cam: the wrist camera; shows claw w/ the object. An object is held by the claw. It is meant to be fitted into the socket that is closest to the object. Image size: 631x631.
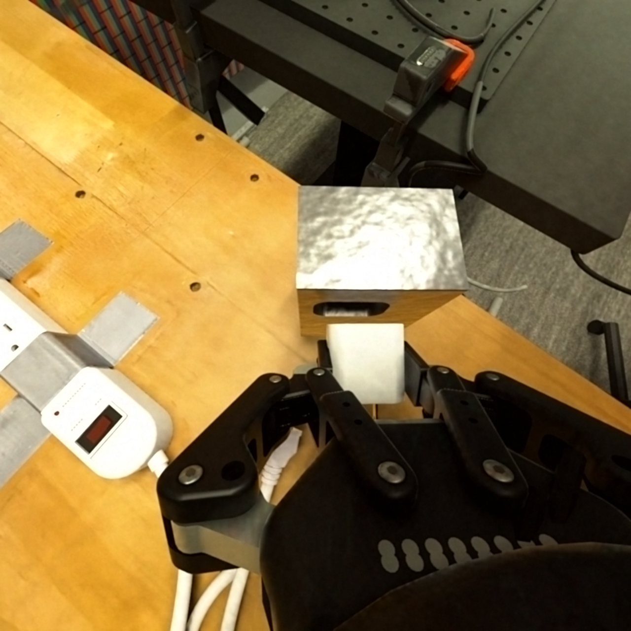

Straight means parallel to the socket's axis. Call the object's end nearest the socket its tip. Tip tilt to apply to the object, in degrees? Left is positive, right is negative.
+2°
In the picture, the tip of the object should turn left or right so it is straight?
left
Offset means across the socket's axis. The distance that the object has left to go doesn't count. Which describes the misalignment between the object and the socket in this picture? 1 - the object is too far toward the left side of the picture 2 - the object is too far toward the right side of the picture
2
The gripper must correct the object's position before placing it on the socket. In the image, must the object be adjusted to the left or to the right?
To the left
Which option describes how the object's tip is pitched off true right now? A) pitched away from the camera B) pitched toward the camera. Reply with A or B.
B
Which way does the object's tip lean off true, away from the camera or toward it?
Toward
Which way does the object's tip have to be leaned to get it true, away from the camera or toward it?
Away
